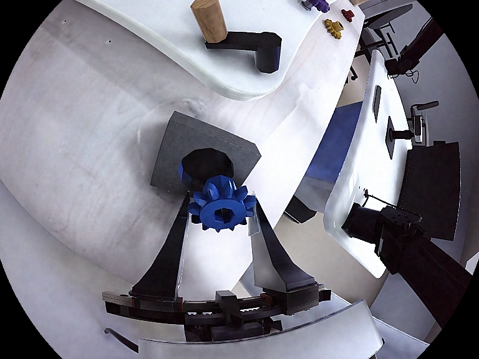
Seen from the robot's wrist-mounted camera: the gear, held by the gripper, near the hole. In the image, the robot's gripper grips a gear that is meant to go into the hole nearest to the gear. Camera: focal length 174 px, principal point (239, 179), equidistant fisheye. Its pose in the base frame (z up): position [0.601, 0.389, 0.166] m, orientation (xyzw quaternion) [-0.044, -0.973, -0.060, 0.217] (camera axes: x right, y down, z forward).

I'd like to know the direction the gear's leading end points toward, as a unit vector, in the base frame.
[-0.23, -0.53, -0.82]
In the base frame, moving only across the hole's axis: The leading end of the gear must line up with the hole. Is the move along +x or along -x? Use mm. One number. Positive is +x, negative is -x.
11.2
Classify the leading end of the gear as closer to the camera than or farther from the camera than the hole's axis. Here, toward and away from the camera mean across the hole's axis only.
Farther
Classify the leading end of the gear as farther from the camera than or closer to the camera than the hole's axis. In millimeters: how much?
Farther, 12.1 mm
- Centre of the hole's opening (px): (206, 172)
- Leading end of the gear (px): (219, 188)
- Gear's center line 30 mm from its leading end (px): (223, 215)
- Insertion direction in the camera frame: [-0.17, -0.62, 0.77]
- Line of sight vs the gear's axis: 42 deg
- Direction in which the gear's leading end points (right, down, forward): [-0.17, -0.63, 0.76]
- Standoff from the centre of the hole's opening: 6.3 mm
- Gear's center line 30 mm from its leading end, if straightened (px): (223, 215)
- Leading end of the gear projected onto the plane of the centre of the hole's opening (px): (219, 183)
